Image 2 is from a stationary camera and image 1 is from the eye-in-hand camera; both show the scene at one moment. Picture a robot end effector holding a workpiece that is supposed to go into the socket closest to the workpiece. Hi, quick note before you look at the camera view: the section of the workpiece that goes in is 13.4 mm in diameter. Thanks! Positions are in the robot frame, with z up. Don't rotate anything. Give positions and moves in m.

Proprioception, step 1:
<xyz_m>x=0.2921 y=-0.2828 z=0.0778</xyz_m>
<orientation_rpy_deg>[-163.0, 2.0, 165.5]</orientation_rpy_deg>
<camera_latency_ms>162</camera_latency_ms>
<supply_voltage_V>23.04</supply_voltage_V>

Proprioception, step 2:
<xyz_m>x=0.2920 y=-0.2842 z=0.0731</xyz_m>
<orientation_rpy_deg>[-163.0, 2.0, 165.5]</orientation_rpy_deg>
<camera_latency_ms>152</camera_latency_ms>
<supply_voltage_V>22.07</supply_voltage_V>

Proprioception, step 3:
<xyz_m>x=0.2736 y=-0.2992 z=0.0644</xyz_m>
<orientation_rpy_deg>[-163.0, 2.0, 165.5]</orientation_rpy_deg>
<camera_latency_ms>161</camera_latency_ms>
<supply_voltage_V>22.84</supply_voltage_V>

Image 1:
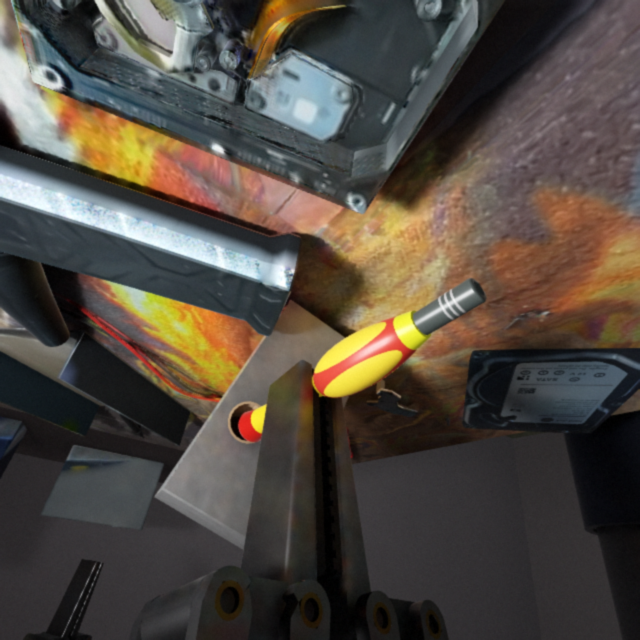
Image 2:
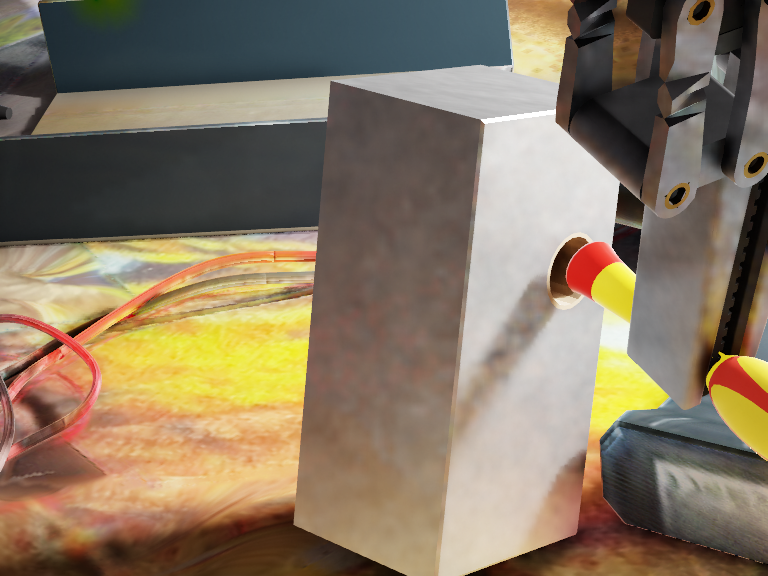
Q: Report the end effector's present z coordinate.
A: 0.0644 m

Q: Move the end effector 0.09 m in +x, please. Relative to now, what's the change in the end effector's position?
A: x=0.0900 y=0.0000 z=0.0000

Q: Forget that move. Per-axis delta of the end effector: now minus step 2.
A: x=-0.0184 y=-0.0150 z=-0.0087
